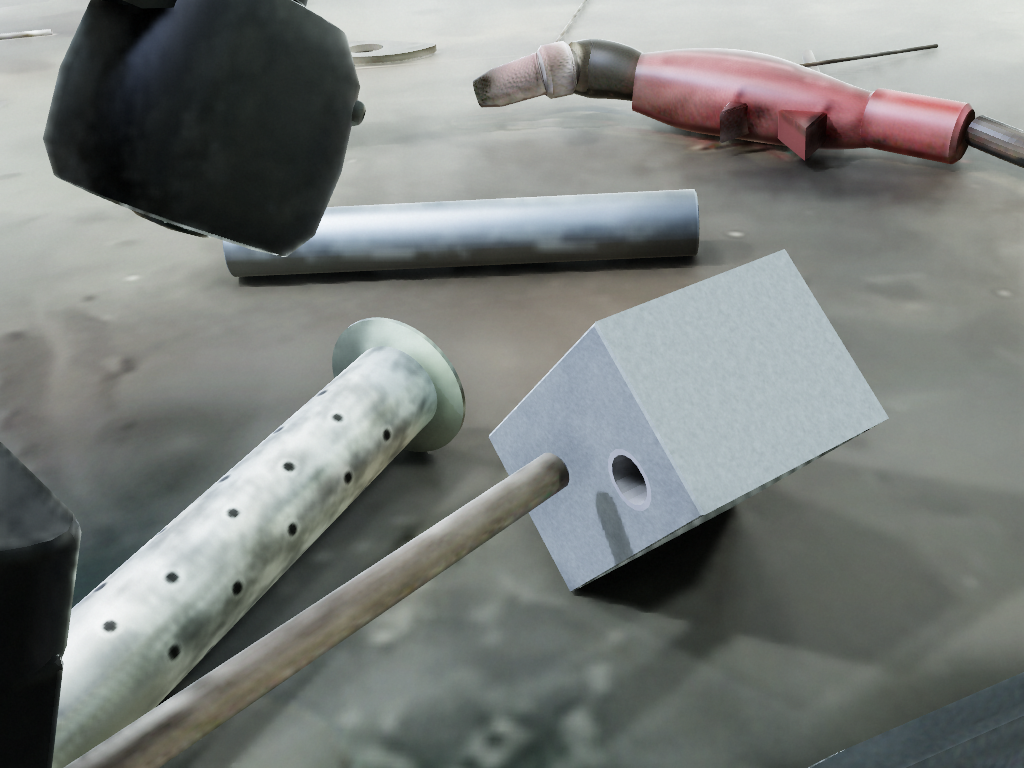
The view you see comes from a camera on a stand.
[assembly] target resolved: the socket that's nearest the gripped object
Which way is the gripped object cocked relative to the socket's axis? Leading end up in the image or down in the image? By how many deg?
9 degrees up
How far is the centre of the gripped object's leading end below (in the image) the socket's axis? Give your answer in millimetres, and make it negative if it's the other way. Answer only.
-7.3
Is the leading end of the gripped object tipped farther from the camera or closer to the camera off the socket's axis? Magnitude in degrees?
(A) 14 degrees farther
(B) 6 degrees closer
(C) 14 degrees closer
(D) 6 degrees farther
D
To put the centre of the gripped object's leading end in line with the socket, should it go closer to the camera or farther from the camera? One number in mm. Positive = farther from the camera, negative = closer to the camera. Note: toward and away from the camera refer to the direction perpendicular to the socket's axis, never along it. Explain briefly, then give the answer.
Leading end at [557, 468], socket at [629, 480]
Gap along the axis ≈ 7.4 mm
Pushed straight in, it lands at [589, 453]
Its miss has a component of 25.0 px farther from the camera
Scale that way ≈ 2.9 px/mm
Offset = 25.0 / 2.9 = 8.6 mm
Final answer: -8.6
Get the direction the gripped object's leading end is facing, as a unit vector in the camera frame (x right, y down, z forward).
[0.69, -0.43, 0.58]
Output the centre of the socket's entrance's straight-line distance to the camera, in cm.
19.7 cm
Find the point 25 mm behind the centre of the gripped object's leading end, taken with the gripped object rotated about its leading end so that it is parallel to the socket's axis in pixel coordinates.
[440, 521]
